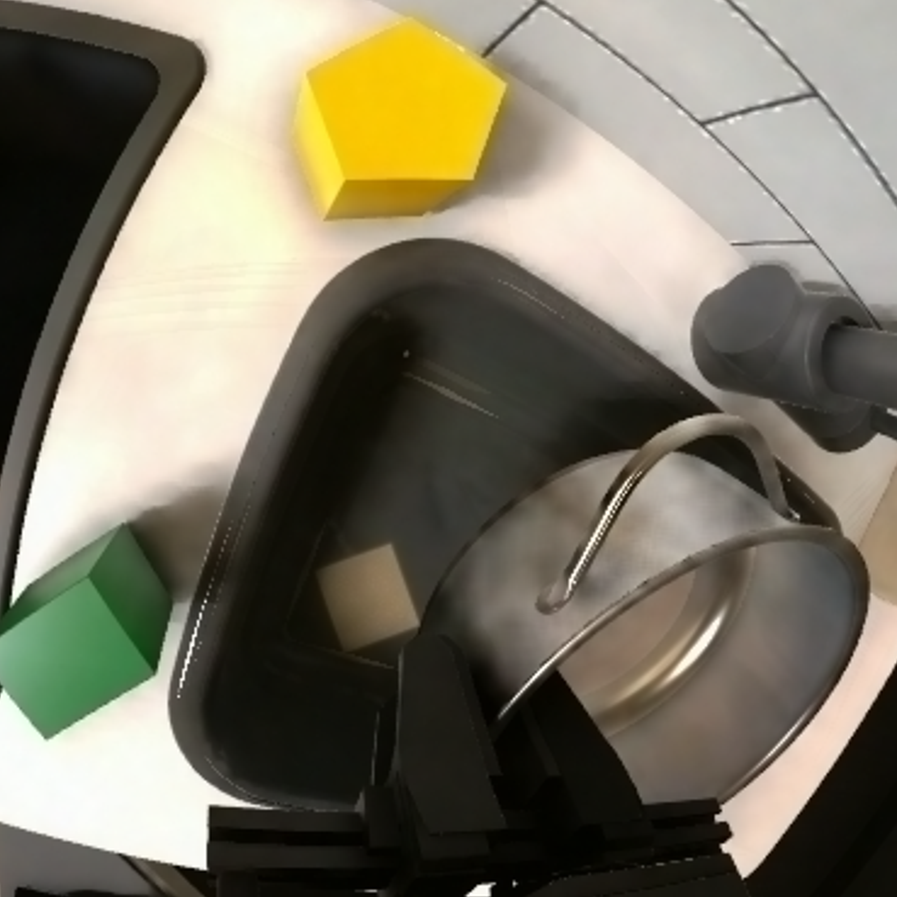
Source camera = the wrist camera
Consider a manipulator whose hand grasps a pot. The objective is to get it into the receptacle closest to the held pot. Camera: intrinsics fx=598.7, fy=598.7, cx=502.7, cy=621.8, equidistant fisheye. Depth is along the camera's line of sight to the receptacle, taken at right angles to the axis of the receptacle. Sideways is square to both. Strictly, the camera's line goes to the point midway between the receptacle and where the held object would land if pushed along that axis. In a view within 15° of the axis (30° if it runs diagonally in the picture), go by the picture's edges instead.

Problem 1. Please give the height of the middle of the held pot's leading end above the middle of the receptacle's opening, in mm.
12.8 mm
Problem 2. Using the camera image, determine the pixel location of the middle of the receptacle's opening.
[585, 642]
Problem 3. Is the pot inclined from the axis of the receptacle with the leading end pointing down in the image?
no
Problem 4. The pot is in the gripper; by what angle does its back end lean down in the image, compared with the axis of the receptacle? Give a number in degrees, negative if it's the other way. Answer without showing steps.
8.7
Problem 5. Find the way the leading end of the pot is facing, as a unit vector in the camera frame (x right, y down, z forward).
[-0.39, -0.62, 0.68]
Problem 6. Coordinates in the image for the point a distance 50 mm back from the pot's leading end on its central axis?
[682, 734]
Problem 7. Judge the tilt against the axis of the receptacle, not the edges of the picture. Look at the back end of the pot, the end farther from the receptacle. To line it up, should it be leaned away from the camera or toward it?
Toward it
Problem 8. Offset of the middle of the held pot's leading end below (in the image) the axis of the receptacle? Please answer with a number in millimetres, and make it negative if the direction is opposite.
-8.0
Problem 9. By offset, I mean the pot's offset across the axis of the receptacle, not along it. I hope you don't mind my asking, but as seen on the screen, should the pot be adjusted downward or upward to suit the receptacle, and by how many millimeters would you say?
Downward, 8.0 mm
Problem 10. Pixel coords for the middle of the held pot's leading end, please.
[587, 610]
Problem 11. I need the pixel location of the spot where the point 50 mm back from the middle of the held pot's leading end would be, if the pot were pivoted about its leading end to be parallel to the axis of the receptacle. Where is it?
[690, 698]
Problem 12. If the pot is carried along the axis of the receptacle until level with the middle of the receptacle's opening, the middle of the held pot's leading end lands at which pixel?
[567, 593]
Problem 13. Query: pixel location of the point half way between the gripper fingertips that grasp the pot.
[458, 672]
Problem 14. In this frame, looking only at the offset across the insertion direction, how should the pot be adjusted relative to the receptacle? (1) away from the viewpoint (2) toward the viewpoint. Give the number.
1
